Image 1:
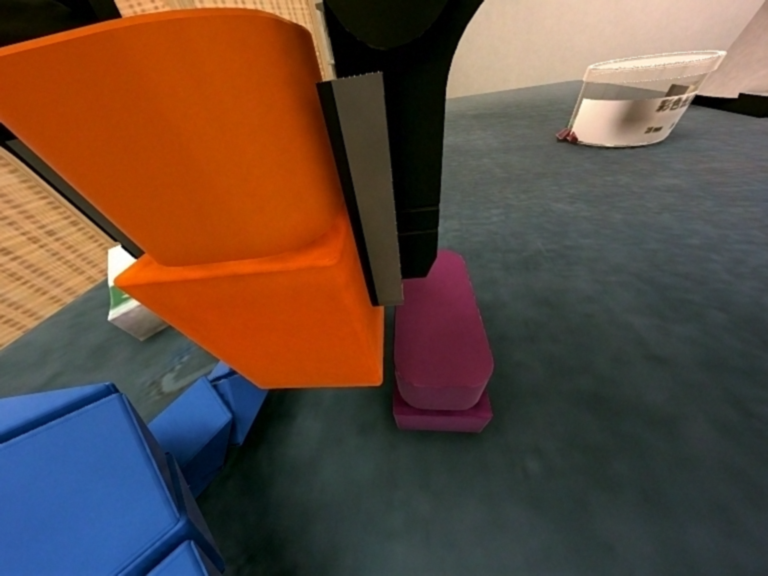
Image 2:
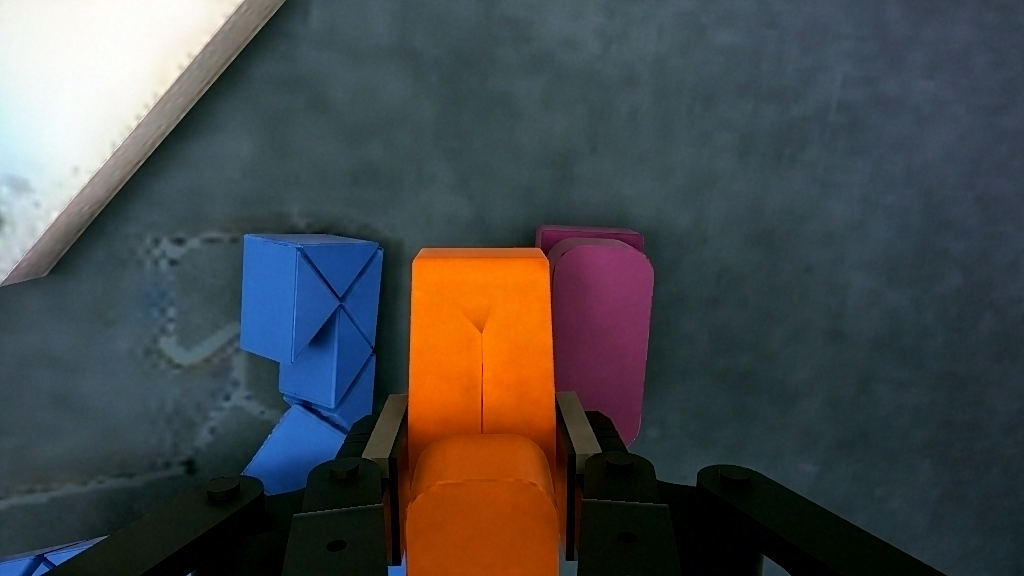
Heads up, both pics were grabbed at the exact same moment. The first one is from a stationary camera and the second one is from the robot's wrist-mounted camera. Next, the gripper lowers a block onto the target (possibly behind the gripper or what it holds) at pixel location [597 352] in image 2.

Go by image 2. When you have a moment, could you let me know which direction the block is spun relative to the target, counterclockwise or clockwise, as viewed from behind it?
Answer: Counterclockwise

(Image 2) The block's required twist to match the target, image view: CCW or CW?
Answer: CW

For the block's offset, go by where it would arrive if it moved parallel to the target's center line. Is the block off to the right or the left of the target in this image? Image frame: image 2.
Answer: The left

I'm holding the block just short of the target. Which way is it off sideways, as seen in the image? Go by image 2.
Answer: Left.
